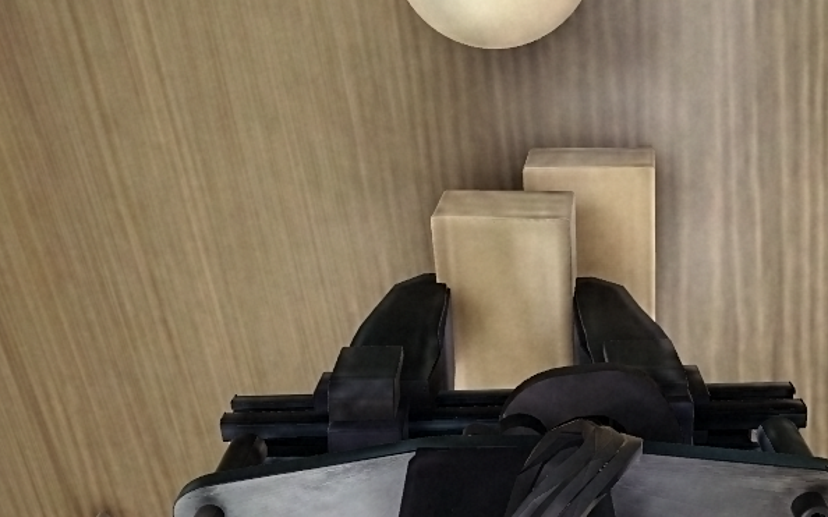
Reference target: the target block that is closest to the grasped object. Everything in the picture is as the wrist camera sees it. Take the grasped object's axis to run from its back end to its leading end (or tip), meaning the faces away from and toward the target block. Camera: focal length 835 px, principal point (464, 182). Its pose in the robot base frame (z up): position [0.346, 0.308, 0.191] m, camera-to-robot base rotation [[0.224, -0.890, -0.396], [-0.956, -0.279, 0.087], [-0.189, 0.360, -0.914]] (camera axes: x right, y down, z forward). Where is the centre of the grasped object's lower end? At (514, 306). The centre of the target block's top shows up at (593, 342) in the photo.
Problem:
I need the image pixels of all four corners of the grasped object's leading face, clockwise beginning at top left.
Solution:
(443, 189), (574, 190), (580, 414), (463, 407)

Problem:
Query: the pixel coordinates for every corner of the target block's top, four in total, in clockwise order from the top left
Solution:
(520, 166), (656, 164), (657, 496), (541, 489)

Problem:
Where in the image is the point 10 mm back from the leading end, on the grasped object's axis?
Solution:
(509, 330)

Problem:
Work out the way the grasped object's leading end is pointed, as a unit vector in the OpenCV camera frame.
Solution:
[0.18, -0.39, 0.90]

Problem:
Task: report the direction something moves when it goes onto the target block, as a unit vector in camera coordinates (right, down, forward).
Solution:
[0.19, -0.36, 0.91]

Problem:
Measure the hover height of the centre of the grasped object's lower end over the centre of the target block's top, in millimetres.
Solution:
6

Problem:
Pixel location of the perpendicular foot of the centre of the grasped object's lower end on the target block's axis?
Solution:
(592, 356)

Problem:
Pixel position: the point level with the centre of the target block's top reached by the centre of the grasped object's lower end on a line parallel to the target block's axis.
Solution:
(518, 294)

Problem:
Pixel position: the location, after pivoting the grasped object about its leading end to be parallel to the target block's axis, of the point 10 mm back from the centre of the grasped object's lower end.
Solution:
(509, 329)

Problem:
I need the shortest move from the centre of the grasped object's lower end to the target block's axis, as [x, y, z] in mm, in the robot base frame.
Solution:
[-6.8, -20.7, 0.0]

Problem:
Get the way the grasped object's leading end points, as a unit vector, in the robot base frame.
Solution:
[0.03, 0.02, -1.00]

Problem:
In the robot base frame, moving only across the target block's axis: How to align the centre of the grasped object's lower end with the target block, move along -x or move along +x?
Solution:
-x

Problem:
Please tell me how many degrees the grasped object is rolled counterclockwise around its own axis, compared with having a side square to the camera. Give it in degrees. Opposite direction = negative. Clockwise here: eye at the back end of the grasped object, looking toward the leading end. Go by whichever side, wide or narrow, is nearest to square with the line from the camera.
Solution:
14

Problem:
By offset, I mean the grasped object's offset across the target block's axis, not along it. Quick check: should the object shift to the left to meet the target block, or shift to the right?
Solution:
It should shift to the right.

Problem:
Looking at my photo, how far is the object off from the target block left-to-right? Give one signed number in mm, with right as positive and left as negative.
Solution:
-20 mm

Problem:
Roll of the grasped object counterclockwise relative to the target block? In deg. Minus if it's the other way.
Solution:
-1

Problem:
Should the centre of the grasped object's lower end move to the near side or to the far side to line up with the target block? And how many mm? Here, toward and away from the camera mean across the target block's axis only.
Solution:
9 mm to the far side

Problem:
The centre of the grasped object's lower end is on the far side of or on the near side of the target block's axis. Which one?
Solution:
near side

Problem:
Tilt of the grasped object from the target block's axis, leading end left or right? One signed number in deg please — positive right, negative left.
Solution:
-1
